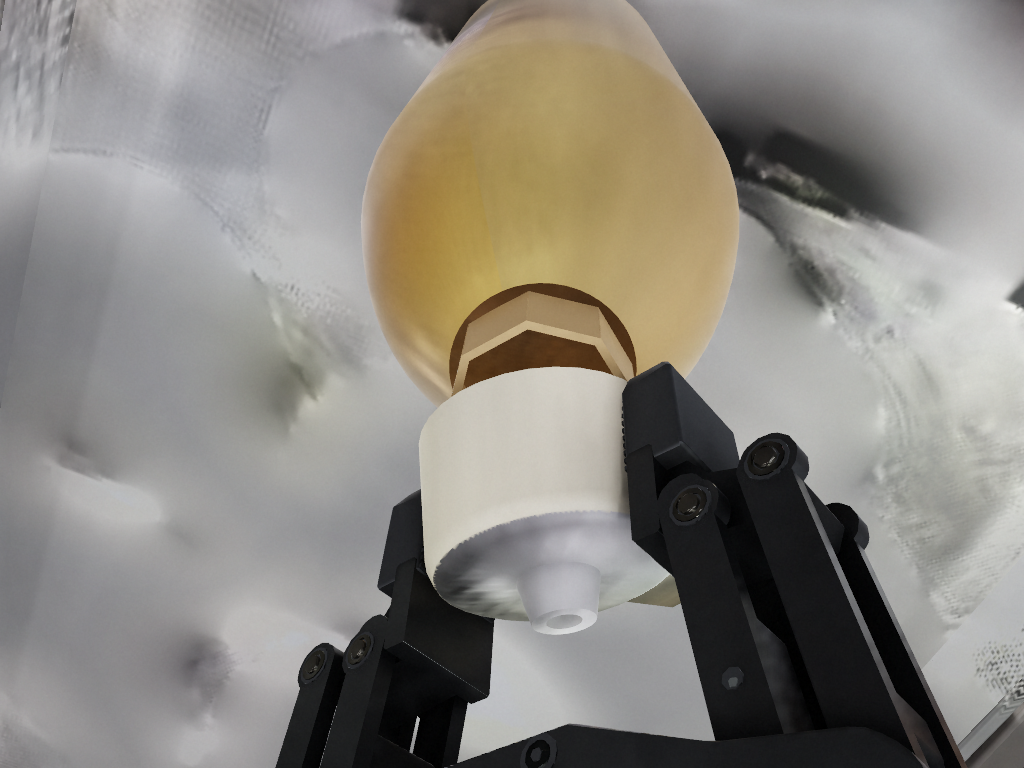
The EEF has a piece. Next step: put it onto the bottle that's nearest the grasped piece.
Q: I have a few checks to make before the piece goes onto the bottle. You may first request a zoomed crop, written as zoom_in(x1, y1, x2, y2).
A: zoom_in(270, 120, 840, 690)
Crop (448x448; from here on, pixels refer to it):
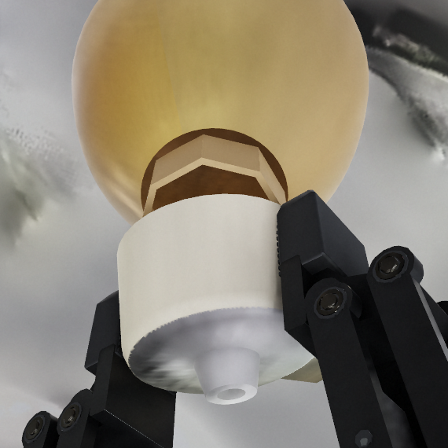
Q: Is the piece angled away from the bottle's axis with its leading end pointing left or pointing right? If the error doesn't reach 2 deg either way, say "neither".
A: left
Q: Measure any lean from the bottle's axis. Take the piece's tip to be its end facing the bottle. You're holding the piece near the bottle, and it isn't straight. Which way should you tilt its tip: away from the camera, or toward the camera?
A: away
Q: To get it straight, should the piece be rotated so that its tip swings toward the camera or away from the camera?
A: Away from the camera
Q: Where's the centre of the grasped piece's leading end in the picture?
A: [210, 246]
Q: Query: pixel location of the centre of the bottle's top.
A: [212, 227]
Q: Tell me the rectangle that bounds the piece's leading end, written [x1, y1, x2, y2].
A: [116, 188, 302, 293]
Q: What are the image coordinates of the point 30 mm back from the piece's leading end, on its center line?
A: [229, 389]
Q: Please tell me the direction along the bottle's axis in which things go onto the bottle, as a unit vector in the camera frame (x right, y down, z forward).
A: [0.05, -0.45, 0.89]
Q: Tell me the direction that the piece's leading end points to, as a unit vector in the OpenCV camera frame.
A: [-0.09, -0.80, 0.60]
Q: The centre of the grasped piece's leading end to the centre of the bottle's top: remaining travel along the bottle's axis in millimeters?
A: 8 mm
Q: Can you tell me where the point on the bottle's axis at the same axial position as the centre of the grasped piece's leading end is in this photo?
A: [211, 246]
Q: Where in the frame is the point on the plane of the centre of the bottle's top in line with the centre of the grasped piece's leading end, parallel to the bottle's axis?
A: [211, 226]
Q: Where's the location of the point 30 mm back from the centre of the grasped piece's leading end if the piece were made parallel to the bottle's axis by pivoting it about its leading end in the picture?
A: [206, 339]
